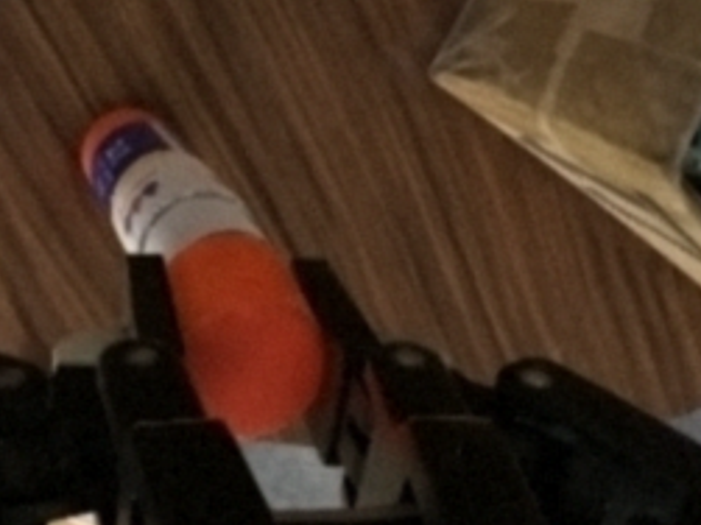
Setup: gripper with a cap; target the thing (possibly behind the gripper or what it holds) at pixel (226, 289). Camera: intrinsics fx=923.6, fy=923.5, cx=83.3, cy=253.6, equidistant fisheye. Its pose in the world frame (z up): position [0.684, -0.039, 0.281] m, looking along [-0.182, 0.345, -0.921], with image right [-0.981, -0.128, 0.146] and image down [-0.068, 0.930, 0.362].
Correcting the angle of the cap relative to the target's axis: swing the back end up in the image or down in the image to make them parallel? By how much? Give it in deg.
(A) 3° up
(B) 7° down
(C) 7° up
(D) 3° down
A
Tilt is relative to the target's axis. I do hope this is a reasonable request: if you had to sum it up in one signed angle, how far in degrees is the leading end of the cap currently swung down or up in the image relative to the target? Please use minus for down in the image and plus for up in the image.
+3°
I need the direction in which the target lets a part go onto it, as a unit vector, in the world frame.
[0.00, 0.00, -1.00]
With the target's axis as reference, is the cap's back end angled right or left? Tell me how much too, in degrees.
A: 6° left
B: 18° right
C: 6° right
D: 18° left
A
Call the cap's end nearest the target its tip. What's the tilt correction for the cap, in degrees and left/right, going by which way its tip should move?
6° left
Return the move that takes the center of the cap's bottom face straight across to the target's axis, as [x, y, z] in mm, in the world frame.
[-1.6, -0.8, 0.0]
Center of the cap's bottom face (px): (223, 300)
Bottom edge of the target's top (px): (222, 345)
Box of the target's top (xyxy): [165, 229, 285, 345]
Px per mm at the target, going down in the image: 4.9
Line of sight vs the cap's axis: 30°
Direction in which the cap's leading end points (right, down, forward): [-0.04, -0.42, 0.91]
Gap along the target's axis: 3.8 mm
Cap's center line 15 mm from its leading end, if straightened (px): (248, 336)
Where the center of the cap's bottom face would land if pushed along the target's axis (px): (217, 292)
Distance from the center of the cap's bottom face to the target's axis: 1.7 mm
